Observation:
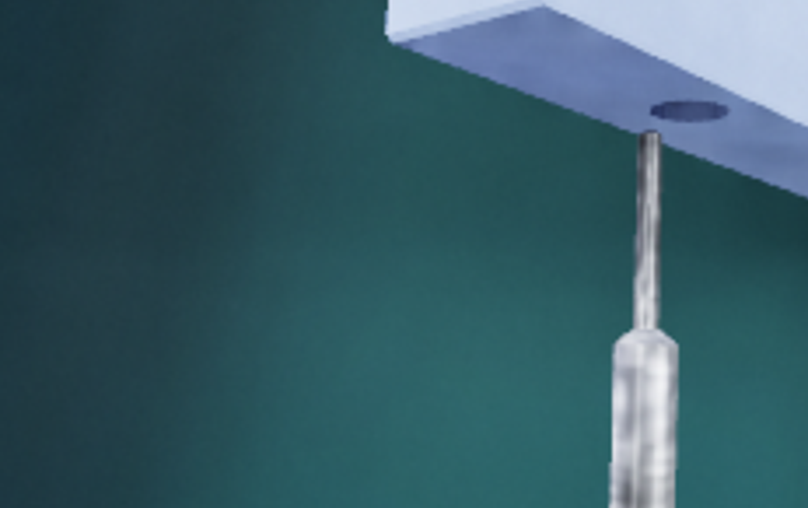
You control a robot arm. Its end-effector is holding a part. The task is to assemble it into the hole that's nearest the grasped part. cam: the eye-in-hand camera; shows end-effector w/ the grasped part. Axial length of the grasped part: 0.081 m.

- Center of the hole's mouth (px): (689, 111)
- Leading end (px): (650, 131)
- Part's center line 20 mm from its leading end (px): (645, 353)
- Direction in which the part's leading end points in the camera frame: [0.02, -1.00, 0.08]
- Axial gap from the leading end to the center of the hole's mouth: 3.2 mm
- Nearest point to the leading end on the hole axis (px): (689, 144)
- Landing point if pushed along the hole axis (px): (651, 97)
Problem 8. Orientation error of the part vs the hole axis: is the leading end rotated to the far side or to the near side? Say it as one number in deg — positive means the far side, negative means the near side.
-8
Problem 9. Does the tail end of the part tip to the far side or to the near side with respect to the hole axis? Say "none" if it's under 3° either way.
Far side
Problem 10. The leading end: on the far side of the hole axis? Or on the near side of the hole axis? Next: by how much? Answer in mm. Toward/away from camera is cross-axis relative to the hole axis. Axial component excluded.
4.6 mm to the near side
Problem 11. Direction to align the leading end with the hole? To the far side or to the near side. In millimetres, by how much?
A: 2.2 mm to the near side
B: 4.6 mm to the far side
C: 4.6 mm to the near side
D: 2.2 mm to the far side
B
